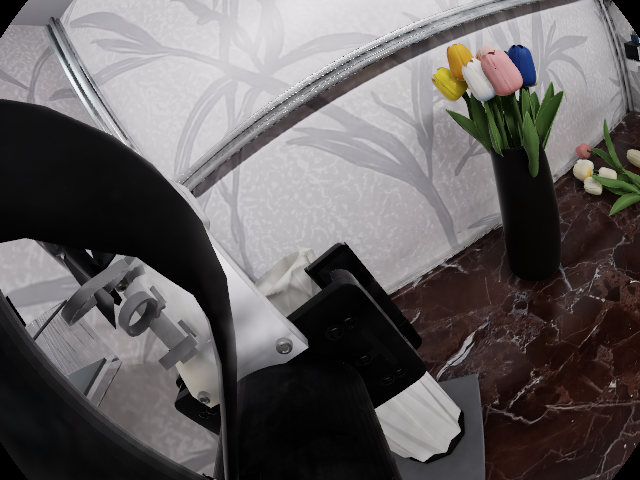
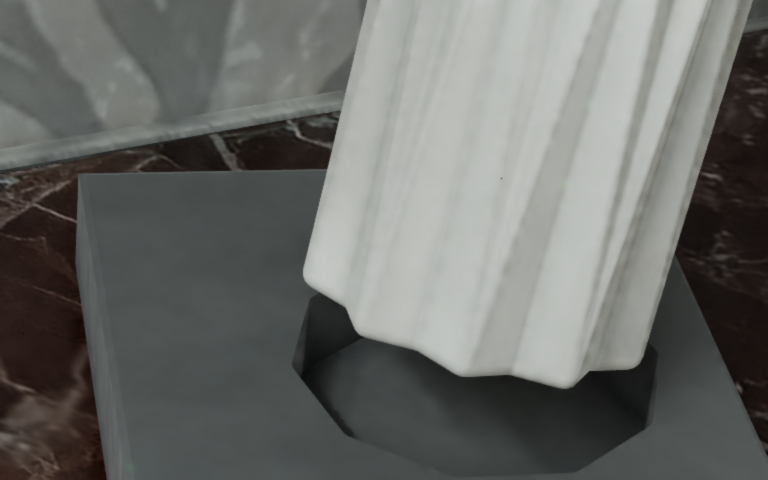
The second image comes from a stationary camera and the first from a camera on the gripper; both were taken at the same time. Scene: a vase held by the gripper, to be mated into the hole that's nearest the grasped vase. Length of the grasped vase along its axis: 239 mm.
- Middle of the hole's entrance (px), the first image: x=428, y=428
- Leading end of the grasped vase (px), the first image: x=427, y=428
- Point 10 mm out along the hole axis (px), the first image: x=426, y=426
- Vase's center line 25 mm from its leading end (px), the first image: x=418, y=421
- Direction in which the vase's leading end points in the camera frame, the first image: [0.64, 0.74, 0.18]
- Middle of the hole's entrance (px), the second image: x=477, y=359
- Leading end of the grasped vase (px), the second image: x=472, y=307
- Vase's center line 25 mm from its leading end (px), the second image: x=499, y=210
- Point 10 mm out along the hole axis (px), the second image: x=482, y=325
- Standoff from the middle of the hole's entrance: 18.1 mm
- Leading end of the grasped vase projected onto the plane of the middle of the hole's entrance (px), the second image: x=463, y=369
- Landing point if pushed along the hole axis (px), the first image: x=431, y=431
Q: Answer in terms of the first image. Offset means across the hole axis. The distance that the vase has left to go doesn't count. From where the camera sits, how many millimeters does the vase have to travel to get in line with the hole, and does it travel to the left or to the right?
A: 2.8 mm, to the left
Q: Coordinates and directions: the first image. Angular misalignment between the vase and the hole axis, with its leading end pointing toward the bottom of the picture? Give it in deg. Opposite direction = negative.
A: 11.8
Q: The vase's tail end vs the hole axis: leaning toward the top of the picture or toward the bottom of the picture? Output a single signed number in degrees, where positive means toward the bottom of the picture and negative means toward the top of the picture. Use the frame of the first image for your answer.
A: -11.8
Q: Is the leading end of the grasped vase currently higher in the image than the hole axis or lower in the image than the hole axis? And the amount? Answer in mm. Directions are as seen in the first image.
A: 4.9 mm lower
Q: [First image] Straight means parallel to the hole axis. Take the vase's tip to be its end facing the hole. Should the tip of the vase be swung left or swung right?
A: It should be swung left.
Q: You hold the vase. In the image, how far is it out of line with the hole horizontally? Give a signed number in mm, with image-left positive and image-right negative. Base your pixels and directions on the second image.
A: +2.8 mm
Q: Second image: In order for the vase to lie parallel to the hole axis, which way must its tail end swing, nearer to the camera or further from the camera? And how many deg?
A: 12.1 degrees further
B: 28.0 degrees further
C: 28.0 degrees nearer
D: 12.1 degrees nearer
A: D
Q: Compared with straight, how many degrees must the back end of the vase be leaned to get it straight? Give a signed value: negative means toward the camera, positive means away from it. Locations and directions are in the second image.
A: -12.1°
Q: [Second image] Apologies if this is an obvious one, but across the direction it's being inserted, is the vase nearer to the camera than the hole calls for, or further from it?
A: nearer
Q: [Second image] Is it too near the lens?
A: Yes
